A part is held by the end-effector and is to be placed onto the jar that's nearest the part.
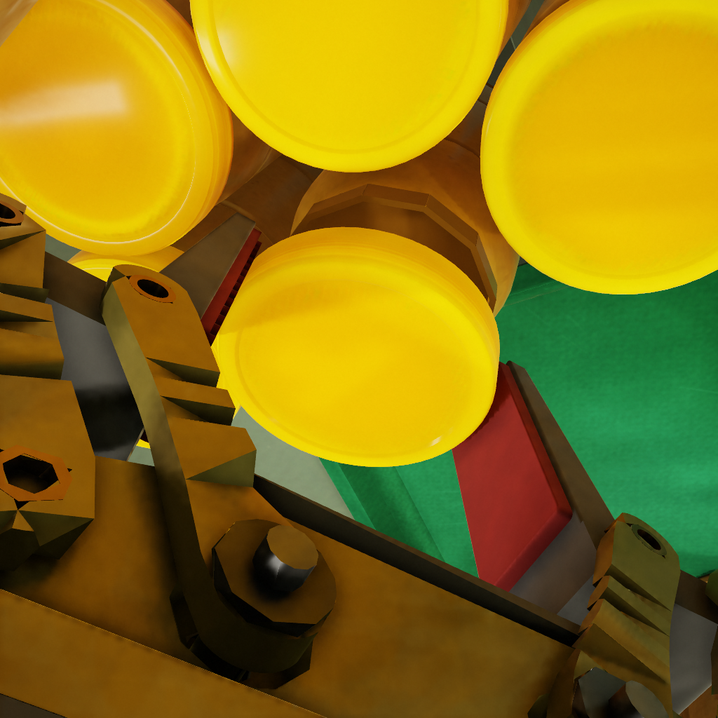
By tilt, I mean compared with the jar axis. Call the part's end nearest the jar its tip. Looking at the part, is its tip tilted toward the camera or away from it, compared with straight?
toward

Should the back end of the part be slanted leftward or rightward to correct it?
It should be slanted leftward.

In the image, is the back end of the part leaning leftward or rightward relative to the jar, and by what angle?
Rightward, 4°

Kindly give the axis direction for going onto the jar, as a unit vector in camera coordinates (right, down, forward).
[0.21, -0.55, 0.81]

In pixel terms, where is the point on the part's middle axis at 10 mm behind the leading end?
[352, 377]

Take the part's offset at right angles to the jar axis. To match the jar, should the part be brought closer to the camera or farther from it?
Closer

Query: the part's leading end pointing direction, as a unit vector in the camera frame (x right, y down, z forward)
[0.17, -0.67, 0.73]

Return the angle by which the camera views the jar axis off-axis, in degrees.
31

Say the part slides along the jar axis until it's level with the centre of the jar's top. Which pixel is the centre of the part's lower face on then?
[373, 313]

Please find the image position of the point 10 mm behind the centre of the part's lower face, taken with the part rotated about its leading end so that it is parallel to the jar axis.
[351, 371]

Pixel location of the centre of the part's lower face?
[360, 345]

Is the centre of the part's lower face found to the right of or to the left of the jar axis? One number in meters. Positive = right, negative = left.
-0.001

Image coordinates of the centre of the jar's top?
[379, 304]
